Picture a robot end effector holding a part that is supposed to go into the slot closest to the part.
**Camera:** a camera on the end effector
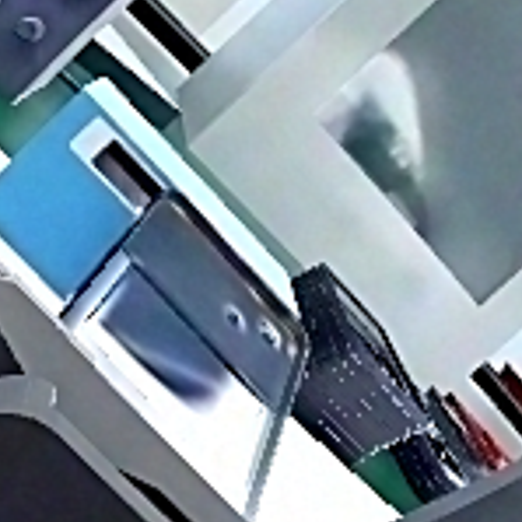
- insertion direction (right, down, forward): [0.04, -0.30, 0.95]
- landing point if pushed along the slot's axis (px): (236, 256)
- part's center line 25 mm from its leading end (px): (220, 298)

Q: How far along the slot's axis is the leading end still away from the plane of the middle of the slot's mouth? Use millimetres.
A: Unclear when looking along the axis: about 4 to 35 mm. A look from the side would help.
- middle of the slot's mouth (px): (179, 231)

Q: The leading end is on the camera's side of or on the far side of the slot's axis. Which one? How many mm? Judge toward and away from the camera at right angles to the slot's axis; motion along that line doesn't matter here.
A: 9.3 mm to the far side

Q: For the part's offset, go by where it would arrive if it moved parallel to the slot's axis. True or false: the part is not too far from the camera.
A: False

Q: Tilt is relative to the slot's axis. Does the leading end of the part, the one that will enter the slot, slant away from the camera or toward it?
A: toward

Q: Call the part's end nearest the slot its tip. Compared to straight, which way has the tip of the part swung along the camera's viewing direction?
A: Toward the camera
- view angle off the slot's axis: 15°

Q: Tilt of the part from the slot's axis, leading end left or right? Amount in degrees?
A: 15° right
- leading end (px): (237, 265)
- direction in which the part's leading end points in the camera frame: [0.29, -0.45, 0.85]
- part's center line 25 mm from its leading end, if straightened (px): (240, 287)
